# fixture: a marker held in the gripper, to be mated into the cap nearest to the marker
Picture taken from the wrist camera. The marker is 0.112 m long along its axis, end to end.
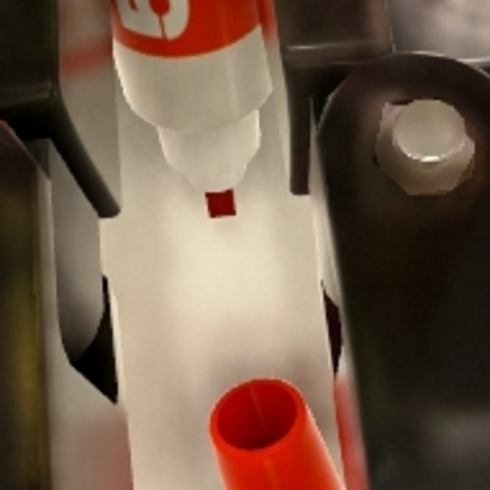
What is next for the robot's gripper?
Swing the marker's back end 5° to the left and 14° away from the viewer, pivoting on its leading end. Move the marker 5 mm to the left and 2 mm away from the viewer. Then push it straight in.
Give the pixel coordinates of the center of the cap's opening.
(256, 416)
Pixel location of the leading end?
(222, 207)
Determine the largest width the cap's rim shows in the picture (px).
82 px
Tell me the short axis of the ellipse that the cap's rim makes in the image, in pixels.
63 px
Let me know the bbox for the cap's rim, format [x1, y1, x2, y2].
[217, 384, 296, 450]
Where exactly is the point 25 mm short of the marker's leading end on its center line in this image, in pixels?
(194, 51)
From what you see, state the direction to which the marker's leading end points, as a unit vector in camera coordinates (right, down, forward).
[0.10, 0.67, 0.73]
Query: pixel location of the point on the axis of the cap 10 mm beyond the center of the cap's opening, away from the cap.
(240, 370)
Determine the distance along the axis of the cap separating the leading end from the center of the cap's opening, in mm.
40 mm
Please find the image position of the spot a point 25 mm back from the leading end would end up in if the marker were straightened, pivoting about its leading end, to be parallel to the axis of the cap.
(163, 28)
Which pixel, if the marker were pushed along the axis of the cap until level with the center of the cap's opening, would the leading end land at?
(290, 416)
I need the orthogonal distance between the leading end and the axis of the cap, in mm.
5 mm
